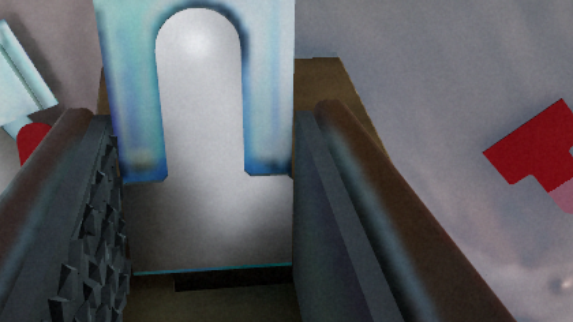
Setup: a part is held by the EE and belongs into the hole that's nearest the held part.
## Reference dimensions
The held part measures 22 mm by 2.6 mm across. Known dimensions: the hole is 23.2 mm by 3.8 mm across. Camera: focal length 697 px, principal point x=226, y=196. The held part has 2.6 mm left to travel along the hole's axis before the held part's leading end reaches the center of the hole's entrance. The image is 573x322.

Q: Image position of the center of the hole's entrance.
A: x=254, y=276
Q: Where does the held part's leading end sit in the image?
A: x=212, y=268
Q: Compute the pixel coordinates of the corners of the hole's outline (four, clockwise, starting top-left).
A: x=173, y=274, x=330, y=261, x=336, y=279, x=174, y=292
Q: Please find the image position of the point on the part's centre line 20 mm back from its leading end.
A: x=204, y=146
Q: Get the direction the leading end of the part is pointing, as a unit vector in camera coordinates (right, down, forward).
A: [0.04, 0.82, 0.58]
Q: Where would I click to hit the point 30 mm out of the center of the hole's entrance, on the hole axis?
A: x=253, y=90
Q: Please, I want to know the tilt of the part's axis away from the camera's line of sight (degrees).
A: 49
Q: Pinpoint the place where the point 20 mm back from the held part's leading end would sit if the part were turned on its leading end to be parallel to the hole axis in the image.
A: x=206, y=148
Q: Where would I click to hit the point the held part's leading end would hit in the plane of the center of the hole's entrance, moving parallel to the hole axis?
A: x=213, y=281
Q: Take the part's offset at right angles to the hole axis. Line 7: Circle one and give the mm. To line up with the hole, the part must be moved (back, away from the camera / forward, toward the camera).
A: Back, away from the camera, 1 mm
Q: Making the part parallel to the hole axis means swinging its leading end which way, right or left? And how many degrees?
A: 1 degree left
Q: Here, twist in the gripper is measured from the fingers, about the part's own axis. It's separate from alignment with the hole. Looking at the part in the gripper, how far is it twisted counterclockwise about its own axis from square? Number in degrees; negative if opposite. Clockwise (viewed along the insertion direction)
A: 1
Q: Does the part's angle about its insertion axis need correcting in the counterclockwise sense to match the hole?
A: Yes.
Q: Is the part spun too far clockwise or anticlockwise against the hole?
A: clockwise
